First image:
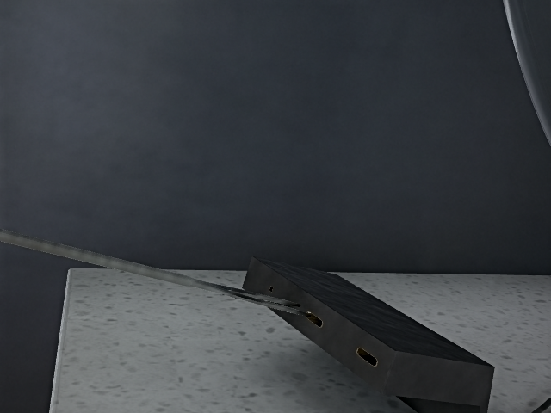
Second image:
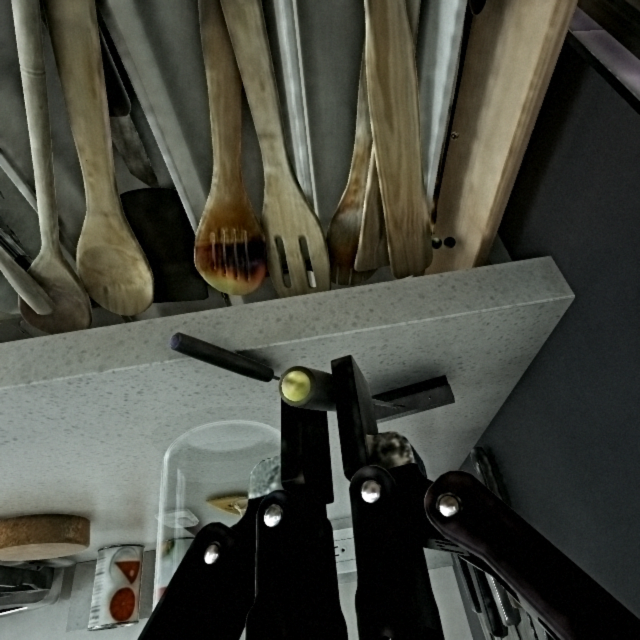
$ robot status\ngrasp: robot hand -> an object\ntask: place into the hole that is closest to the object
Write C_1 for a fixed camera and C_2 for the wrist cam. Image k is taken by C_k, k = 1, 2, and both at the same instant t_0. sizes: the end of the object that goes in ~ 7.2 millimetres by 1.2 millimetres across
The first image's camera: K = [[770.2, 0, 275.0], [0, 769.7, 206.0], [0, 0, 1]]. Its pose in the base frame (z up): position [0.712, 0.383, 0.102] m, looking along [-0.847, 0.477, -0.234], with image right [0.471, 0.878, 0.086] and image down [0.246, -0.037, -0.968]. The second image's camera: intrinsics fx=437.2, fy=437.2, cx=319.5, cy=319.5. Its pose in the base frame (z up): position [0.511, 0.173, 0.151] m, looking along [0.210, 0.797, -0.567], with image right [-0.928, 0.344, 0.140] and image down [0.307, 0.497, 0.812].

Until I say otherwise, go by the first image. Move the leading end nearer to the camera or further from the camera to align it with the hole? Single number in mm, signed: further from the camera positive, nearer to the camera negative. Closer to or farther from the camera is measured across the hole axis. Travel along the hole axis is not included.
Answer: -2.0
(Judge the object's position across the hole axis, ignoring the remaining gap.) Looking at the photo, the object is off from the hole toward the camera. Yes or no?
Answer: No
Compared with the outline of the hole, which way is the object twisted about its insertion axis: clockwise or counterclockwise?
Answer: It's twisted clockwise.
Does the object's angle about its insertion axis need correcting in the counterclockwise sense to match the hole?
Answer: Yes.
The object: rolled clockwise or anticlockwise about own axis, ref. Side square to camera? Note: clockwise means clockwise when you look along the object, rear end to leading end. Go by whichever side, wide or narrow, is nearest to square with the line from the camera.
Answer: Clockwise
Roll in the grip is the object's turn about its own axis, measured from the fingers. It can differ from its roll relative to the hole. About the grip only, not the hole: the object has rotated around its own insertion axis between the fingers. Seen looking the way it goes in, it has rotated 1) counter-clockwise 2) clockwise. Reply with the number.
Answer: 2
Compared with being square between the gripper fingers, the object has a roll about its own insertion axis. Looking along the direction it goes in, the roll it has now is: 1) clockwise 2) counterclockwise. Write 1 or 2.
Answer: 1
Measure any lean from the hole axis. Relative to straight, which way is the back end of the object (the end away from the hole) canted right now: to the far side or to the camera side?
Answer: Camera side
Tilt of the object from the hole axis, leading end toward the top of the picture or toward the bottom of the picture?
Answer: Down
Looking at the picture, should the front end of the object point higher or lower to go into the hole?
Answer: higher
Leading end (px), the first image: (304, 310)
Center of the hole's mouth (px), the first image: (314, 319)
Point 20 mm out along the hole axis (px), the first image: (252, 308)
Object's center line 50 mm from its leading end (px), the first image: (141, 269)
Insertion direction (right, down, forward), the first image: [0.82, 0.22, 0.52]
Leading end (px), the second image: (400, 407)
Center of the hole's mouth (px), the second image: (397, 406)
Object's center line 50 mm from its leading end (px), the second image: (391, 405)
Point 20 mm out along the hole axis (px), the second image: (393, 404)
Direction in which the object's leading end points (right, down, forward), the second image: [0.30, 0.21, 0.93]
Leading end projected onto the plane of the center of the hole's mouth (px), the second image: (401, 407)
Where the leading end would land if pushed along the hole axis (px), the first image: (311, 311)
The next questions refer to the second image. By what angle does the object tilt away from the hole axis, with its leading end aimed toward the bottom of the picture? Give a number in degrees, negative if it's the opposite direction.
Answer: -3
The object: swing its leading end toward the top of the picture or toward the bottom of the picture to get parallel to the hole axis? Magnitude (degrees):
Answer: Down, 3 deg
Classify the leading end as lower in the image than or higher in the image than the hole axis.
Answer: Lower
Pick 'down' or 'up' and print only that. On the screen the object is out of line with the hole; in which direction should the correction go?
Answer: up
